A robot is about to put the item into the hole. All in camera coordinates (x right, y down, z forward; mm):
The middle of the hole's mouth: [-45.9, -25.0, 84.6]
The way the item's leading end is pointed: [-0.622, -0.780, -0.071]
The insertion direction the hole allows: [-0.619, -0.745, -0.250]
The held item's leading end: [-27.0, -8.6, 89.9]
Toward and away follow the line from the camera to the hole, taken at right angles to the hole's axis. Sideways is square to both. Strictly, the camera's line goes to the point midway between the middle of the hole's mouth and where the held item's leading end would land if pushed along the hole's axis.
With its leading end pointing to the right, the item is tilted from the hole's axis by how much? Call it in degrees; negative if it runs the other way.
+3

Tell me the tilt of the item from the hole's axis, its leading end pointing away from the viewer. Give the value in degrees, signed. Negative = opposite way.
+10

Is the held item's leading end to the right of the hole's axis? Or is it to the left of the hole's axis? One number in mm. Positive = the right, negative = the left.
+4
